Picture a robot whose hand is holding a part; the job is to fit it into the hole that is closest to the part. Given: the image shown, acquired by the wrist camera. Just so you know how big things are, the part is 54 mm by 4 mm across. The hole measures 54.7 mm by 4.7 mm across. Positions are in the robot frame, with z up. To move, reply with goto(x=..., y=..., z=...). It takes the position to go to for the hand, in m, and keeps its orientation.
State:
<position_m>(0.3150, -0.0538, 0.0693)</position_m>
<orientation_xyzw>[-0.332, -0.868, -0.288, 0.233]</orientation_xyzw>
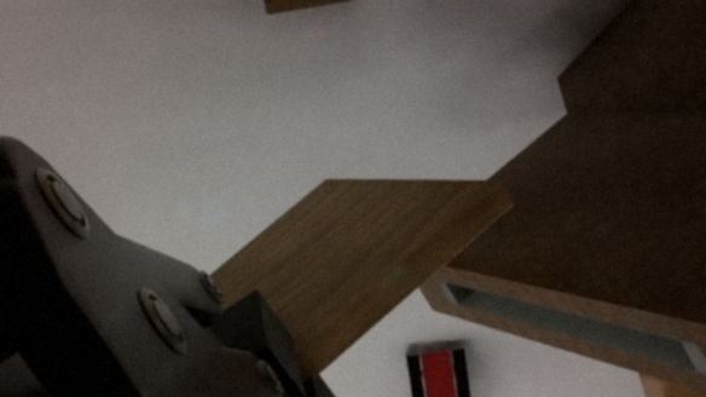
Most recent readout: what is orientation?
[-0.332, -0.868, -0.288, 0.233]
